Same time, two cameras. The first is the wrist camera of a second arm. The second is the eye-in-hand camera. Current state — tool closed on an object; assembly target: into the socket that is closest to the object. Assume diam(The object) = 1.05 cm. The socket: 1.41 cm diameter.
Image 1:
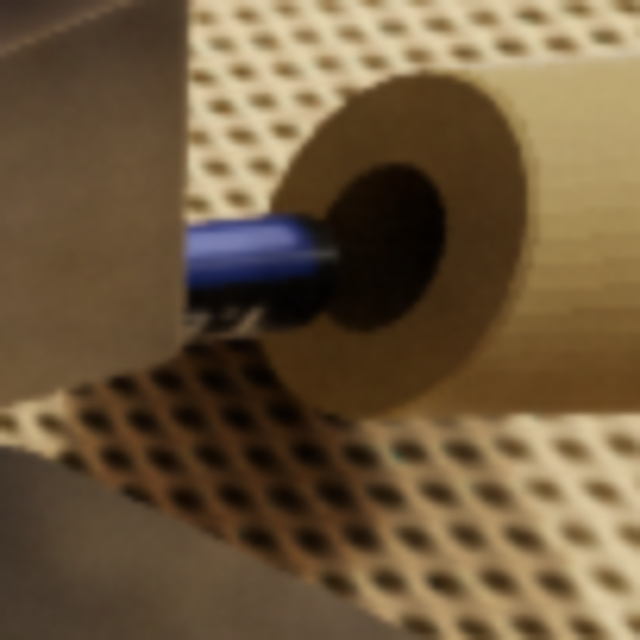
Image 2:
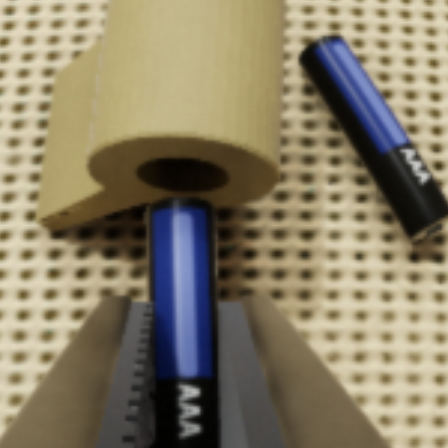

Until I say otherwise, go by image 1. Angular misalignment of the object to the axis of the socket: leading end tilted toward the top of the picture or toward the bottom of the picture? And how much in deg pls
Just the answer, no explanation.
Up, 4°
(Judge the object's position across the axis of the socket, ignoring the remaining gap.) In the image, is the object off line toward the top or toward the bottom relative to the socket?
Toward the bottom
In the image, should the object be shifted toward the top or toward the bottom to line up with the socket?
Toward the top
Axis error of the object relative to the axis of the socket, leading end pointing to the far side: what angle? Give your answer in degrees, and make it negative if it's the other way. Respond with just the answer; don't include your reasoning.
5
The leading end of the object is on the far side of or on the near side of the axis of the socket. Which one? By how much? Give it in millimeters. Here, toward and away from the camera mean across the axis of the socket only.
Far side, 1.7 mm
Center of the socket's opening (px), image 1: (375, 248)
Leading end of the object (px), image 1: (296, 272)
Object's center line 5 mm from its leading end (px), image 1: (226, 278)
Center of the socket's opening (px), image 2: (182, 175)
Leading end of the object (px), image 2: (180, 206)
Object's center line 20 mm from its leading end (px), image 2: (184, 334)
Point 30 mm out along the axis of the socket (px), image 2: (167, 371)
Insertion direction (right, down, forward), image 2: [0.06, -0.99, 0.12]
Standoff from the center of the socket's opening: 4.1 mm
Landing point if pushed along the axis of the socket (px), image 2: (182, 181)
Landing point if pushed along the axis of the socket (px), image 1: (356, 269)
